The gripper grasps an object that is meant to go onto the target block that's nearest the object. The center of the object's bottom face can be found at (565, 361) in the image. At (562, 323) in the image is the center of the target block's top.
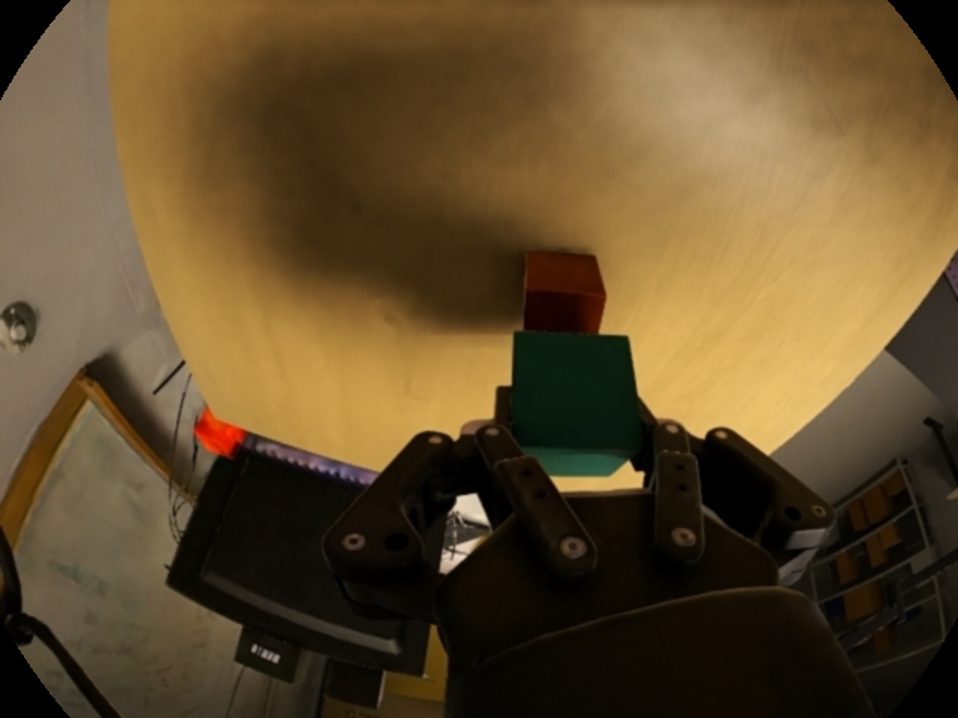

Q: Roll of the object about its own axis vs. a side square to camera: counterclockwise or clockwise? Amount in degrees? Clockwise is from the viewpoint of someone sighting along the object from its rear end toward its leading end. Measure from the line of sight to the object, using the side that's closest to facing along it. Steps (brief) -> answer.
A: Across its leading end, its midline runs from (512, 359) to (615, 362)
Square to the camera, that would run from (512, 363) to (617, 358)
So it's rolled about 10° clockwise
Answer: Clockwise, 10 degrees
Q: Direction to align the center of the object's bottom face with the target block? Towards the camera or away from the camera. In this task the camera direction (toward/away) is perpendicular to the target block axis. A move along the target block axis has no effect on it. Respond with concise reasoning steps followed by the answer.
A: Leading end at (565, 361), target block at (562, 323)
Gap along the axis ≈ 18.8 mm
Pushed straight on, it lands at (563, 334)
Its miss has a component of 10.8 px away from the camera
Scale that way ≈ 1.5 px/mm
Offset = 10.8 / 1.5 = 7.2 mm
Answer: Towards
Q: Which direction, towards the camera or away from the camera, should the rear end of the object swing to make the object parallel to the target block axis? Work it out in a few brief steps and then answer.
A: If it were straight, the object would be seen about 46° from end-on
It's seen about 60° from end-on
Its rear end leans 60 - 46 = 14° away from the camera, so its leading end points towards the camera
Answer: Towards
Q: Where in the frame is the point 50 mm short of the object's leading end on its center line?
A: (567, 464)
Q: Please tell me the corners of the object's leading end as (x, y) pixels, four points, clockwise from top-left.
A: (513, 329), (630, 334), (604, 385), (511, 382)
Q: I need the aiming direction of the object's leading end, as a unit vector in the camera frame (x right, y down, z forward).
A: [0.08, -0.86, 0.50]
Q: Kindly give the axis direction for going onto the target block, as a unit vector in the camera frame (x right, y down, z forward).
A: [0.12, -0.71, 0.69]
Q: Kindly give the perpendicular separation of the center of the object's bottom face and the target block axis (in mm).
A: 7.2 mm
